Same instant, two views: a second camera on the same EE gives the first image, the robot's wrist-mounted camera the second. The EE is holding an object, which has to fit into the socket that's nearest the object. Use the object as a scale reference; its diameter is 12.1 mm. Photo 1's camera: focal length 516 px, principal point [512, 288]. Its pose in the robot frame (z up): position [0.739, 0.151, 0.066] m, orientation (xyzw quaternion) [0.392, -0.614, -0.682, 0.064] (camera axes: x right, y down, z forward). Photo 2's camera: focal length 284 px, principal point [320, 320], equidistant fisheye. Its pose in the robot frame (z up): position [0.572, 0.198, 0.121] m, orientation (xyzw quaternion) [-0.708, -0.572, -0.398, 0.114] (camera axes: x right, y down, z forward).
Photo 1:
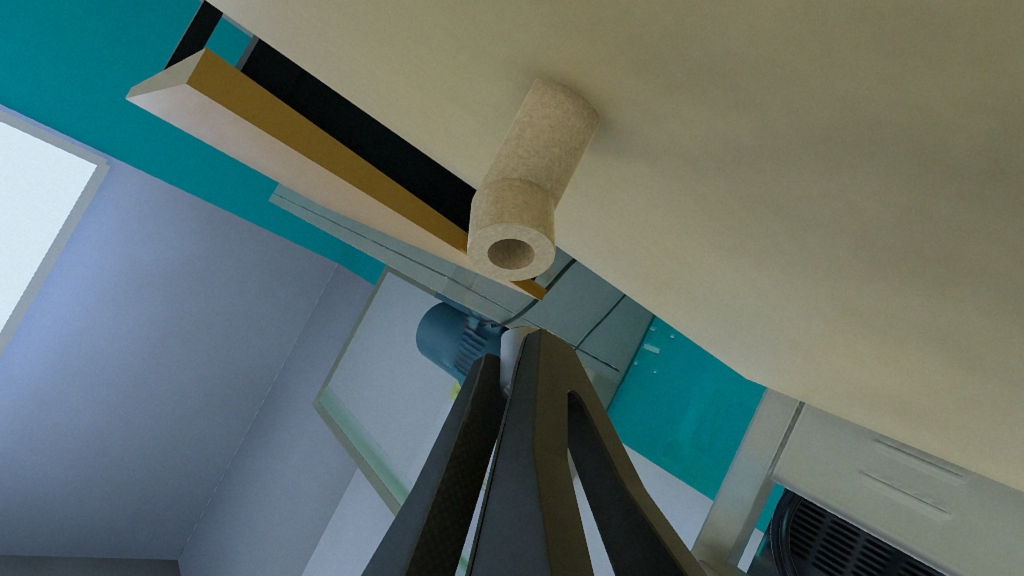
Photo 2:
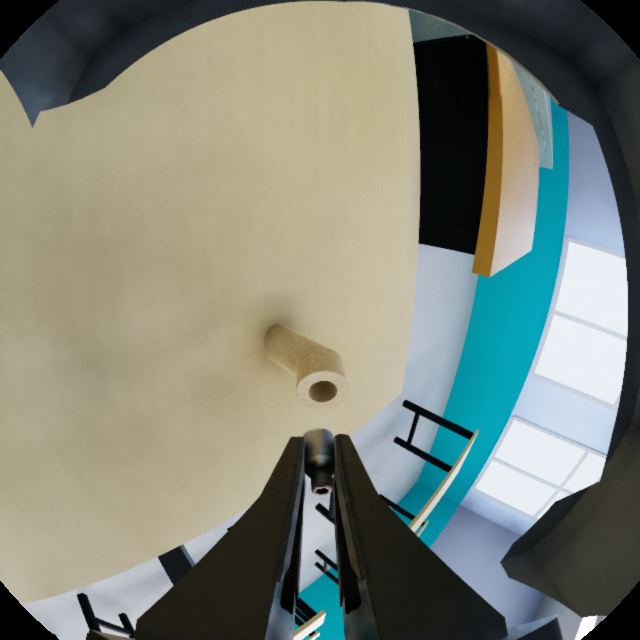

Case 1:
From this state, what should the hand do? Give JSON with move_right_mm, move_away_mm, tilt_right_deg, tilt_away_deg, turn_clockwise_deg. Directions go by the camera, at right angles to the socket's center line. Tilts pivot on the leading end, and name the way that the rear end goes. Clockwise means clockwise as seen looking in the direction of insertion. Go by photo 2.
{"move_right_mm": 3.8, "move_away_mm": 2.0, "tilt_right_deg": 0, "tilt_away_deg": 1, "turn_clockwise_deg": 0}
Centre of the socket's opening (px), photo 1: [511, 254]
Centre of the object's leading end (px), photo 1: [525, 336]
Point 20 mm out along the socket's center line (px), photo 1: [509, 315]
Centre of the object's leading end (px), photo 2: [317, 437]
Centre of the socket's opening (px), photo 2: [322, 391]
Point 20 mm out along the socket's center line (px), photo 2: [326, 425]
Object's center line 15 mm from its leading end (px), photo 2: [320, 470]
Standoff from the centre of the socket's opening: 2.69 cm
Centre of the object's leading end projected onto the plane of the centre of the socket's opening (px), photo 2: [314, 389]
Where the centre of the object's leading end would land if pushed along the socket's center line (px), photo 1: [526, 251]
